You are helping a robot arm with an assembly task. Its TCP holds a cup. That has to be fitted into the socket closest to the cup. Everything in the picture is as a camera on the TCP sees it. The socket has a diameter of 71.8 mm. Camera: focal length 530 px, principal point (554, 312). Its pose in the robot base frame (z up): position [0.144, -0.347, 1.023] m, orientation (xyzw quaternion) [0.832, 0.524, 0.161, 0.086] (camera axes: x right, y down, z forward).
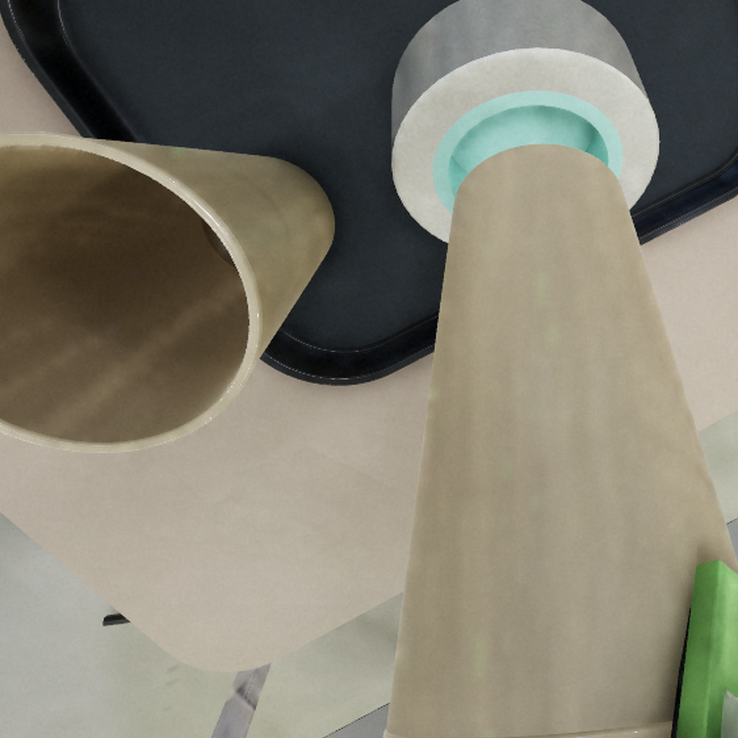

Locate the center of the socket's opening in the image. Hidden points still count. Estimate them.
(529, 174)

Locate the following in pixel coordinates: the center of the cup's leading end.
(539, 207)

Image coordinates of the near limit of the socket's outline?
(516, 107)

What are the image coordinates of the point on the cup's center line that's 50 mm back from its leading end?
(548, 314)

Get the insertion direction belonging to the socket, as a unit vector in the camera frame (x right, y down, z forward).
[-0.16, -0.84, 0.52]

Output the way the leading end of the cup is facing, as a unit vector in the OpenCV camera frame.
[-0.07, -0.84, 0.54]

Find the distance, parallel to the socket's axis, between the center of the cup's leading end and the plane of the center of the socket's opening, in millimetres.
32.7 mm

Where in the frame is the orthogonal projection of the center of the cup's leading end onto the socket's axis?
(540, 230)

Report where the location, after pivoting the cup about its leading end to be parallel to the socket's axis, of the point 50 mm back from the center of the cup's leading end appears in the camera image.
(560, 314)

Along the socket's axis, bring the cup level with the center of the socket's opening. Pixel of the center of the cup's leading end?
(528, 150)

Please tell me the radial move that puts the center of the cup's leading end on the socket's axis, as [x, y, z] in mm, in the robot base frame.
[10.3, -2.8, -8.6]

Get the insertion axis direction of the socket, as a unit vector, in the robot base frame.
[-0.58, 0.24, -0.78]

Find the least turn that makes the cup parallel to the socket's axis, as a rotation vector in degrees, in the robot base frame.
[-3, 2, 3]

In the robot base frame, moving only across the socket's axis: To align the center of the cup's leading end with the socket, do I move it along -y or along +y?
-y

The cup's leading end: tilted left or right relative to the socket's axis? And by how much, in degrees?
right, 5°

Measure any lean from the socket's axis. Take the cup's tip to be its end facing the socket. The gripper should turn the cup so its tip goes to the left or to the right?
So the tip goes to the left.

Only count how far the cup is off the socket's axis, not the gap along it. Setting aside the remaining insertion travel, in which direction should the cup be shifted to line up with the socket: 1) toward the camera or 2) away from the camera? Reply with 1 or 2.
2

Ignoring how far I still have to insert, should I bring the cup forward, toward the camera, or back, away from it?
I should bring it back.

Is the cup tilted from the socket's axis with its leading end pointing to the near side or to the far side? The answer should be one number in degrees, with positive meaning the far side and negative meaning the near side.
+1

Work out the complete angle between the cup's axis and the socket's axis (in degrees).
5°
